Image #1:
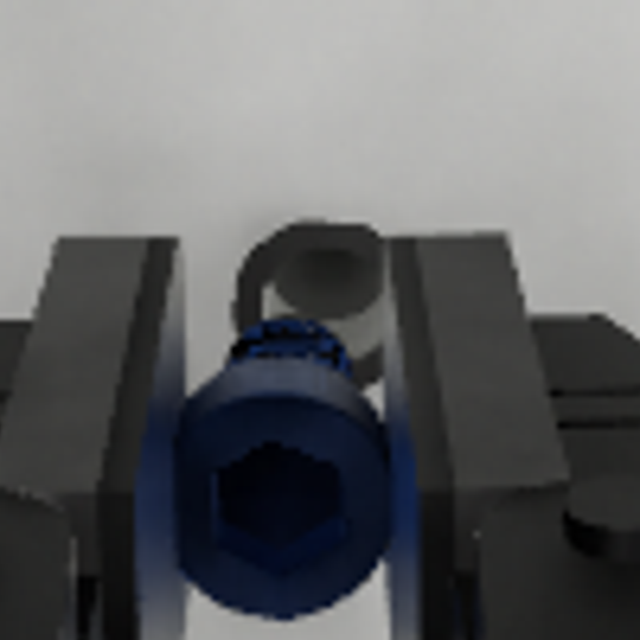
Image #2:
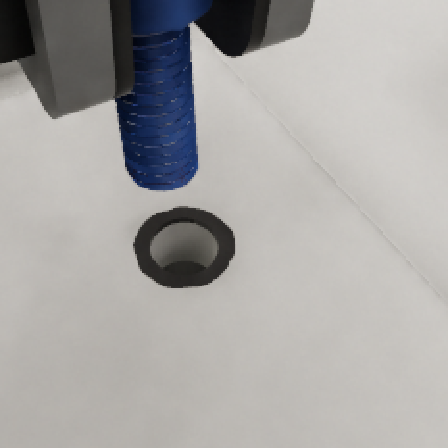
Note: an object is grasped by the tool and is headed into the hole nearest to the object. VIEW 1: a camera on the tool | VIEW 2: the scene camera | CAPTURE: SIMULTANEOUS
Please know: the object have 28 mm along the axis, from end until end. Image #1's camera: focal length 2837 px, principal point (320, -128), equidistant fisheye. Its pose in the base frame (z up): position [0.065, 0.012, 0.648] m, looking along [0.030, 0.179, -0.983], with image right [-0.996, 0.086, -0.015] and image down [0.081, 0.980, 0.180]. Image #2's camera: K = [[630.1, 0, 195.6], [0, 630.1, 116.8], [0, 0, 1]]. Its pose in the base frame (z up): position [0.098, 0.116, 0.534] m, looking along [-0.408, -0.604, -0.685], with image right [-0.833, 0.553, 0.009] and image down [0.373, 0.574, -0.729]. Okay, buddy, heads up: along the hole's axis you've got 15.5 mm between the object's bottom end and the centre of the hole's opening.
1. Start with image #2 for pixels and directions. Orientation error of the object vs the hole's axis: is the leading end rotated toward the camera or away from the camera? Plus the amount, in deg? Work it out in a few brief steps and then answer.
If it were straight, the object would be seen about 42° from end-on
It's seen about 48° from end-on
Its tail end leans 48 - 42 = 6° away from the camera, so its leading end points toward the camera
Final answer: 6° toward
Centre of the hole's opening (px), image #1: (327, 309)
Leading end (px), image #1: (287, 377)
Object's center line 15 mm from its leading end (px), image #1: (284, 442)
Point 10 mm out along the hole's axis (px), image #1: (325, 360)
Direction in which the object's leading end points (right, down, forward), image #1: [0.00, -0.07, 1.00]
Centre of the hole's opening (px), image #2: (184, 245)
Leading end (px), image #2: (162, 166)
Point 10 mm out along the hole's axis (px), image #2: (183, 195)
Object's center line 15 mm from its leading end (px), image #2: (152, 50)
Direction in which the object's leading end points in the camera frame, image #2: [0.03, 0.79, 0.61]
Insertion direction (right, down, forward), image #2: [-0.01, 0.73, 0.68]
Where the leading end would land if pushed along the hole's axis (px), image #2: (165, 247)
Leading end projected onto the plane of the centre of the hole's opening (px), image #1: (293, 296)

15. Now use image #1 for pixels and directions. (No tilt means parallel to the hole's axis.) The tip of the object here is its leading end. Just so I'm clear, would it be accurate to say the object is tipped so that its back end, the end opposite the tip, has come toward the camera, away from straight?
Yes
